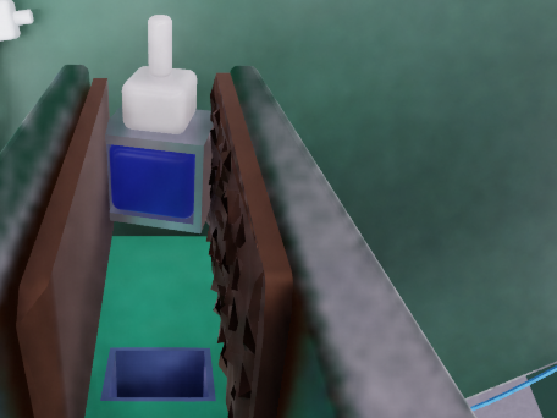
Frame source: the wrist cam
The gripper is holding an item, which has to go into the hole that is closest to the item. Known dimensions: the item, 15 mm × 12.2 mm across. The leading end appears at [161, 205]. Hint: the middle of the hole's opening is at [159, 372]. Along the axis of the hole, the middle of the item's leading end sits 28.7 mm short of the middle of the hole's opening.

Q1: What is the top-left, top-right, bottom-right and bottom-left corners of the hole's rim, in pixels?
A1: [115, 350], [204, 350], [208, 397], [108, 397]

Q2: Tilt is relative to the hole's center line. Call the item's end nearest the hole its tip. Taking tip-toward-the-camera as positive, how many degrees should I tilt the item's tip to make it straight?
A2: 12.8 degrees

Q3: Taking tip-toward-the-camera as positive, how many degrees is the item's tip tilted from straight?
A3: -12.8 degrees

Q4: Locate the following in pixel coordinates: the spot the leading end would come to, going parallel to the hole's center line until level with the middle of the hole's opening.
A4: [161, 366]

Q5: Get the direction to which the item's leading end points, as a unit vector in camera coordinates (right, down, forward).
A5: [-0.01, 0.88, 0.48]

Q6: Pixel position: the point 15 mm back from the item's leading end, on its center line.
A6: [160, 115]

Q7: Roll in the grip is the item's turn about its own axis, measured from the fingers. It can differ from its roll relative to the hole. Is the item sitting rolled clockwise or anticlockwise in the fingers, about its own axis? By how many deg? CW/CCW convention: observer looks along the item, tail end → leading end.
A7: 14.5° clockwise

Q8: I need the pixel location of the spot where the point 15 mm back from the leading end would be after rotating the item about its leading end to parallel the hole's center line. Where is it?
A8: [161, 109]

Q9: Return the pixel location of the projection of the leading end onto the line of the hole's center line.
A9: [158, 209]

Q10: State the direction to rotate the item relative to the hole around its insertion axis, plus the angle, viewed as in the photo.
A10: counterclockwise, 14.0°

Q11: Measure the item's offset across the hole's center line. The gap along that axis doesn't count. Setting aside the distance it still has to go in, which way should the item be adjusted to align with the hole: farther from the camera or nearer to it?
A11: Nearer

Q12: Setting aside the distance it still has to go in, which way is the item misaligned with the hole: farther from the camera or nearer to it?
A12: Farther
